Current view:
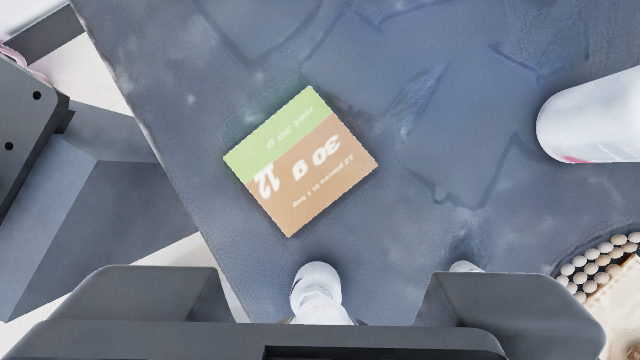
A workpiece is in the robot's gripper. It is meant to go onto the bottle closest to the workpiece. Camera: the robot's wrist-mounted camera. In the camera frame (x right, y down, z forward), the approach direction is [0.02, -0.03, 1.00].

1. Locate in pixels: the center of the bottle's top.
(314, 309)
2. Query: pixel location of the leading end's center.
(322, 324)
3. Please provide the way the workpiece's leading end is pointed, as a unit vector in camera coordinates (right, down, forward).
[0.02, 0.01, 1.00]
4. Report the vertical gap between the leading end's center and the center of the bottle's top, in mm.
24 mm
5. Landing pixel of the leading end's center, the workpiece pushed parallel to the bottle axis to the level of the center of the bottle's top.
(322, 302)
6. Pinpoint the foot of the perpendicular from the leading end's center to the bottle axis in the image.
(312, 331)
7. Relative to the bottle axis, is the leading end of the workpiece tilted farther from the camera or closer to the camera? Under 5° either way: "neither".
neither
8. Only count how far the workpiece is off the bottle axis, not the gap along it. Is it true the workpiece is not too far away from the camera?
Yes
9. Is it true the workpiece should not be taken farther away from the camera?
No
